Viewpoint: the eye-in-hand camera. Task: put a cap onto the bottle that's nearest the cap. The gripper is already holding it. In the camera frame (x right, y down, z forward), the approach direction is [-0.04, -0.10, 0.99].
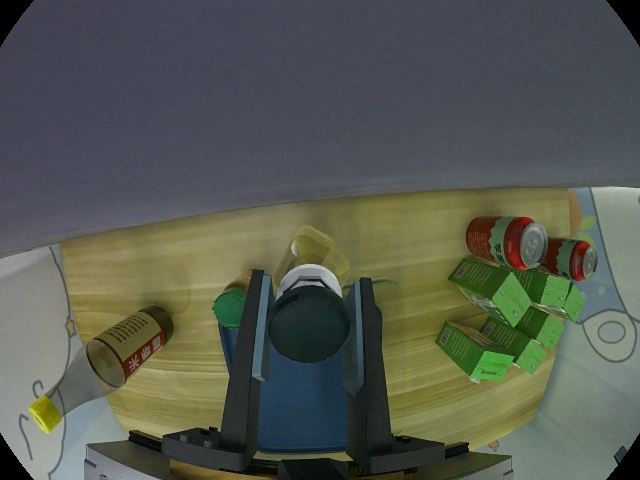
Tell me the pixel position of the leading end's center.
(309, 321)

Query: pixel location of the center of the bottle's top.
(309, 304)

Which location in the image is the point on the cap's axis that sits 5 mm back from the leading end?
(309, 327)

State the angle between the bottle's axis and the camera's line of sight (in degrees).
20°

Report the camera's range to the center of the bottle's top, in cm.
12.3 cm

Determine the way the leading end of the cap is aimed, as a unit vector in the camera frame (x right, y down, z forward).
[-0.06, -0.17, 0.98]

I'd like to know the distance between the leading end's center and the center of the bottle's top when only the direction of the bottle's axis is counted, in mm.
20.5 mm

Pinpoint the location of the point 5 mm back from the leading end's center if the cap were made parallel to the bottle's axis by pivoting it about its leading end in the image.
(308, 326)

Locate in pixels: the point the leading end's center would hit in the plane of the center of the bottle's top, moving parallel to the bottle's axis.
(309, 304)
